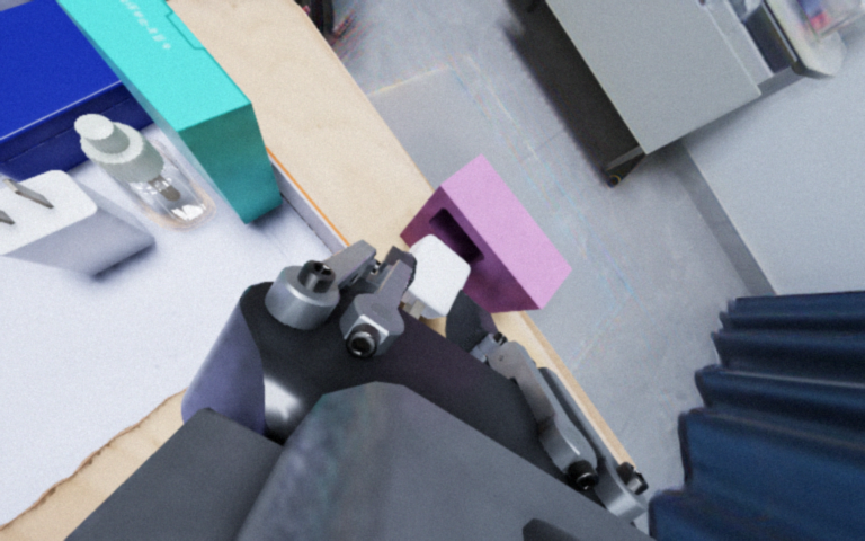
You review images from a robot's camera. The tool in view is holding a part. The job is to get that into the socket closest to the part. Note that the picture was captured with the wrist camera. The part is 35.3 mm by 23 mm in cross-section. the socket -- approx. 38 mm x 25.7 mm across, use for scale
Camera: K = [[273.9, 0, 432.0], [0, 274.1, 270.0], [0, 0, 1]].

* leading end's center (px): [443, 253]
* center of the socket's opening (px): [455, 239]
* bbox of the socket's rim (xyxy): [427, 205, 486, 267]
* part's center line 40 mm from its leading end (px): [413, 307]
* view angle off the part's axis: 58 degrees
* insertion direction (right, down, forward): [0.67, -0.62, 0.40]
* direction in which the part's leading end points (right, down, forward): [0.43, -0.77, 0.47]
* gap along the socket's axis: 7.0 mm
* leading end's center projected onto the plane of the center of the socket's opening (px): [450, 247]
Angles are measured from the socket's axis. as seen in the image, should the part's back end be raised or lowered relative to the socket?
it should be raised.
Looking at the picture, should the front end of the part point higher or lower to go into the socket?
lower
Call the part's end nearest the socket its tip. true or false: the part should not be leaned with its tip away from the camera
true
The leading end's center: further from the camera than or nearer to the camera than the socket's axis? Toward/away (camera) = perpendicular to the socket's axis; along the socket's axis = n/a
further
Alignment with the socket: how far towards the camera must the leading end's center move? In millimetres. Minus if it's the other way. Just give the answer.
10.8
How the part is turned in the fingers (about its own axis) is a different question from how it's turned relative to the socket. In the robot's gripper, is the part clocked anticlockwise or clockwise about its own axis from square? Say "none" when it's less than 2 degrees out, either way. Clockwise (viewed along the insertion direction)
clockwise
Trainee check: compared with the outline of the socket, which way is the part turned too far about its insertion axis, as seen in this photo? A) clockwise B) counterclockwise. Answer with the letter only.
A
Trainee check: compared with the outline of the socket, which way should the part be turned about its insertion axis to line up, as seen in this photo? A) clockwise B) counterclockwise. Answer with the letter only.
B
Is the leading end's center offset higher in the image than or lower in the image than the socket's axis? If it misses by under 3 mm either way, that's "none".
none
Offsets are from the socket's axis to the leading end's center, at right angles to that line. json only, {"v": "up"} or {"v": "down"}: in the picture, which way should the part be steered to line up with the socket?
{"v": "up"}
